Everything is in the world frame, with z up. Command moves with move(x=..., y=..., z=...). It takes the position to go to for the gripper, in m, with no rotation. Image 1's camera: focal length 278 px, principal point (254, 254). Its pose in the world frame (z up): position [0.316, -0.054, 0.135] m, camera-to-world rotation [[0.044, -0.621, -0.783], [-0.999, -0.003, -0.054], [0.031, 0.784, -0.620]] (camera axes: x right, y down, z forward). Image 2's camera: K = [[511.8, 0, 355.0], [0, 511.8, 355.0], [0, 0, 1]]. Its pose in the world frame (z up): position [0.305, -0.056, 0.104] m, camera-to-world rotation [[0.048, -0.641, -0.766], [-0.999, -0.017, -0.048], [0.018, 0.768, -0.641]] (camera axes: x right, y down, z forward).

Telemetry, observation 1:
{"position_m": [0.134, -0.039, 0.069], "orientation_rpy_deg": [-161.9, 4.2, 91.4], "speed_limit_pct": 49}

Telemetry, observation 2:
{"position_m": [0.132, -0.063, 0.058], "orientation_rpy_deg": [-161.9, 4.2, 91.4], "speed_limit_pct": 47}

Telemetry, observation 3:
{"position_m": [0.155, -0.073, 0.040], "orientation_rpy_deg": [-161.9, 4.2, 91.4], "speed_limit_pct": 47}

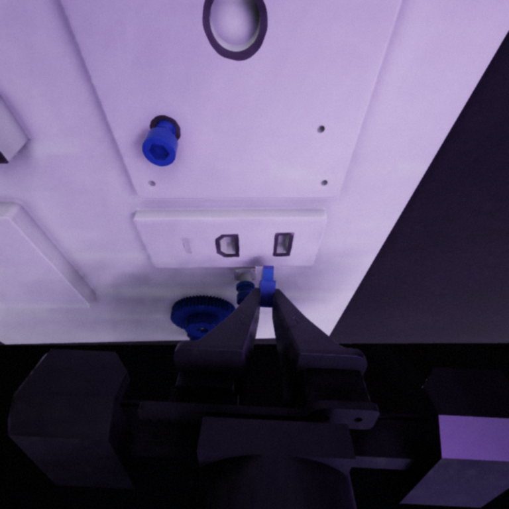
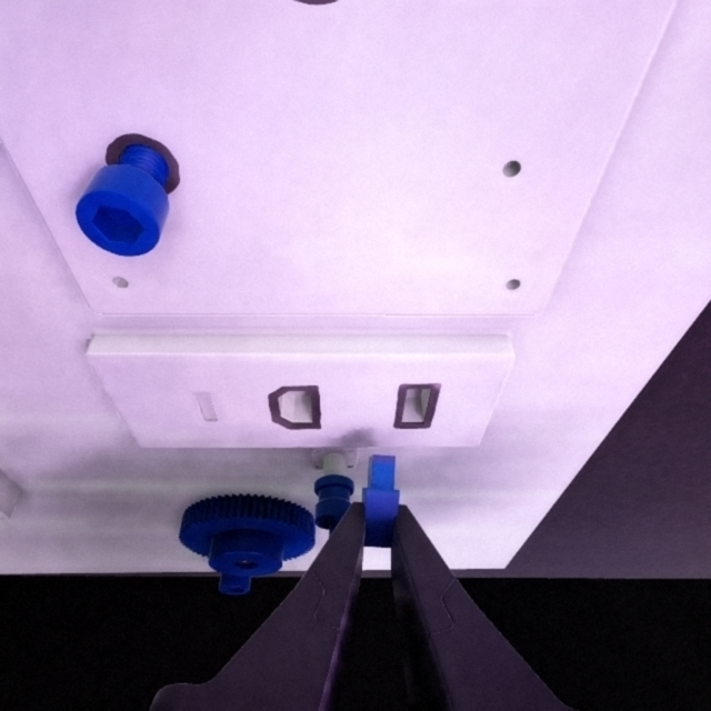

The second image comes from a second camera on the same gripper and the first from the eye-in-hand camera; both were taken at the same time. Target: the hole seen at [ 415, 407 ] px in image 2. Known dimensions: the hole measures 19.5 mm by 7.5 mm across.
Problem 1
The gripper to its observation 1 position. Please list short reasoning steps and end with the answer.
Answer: Now at [0.155, -0.073, 0.040]
Move by [-0.021, 0.034, 0.029]
x: 0.155 - 0.021 = 0.134
y: -0.073 + 0.034 = -0.039
z: 0.040 + 0.029 = 0.069
So: move(x=0.134, y=-0.039, z=0.069)
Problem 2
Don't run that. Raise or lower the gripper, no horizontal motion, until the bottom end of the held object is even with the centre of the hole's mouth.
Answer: move(x=0.155, y=-0.073, z=0.029)
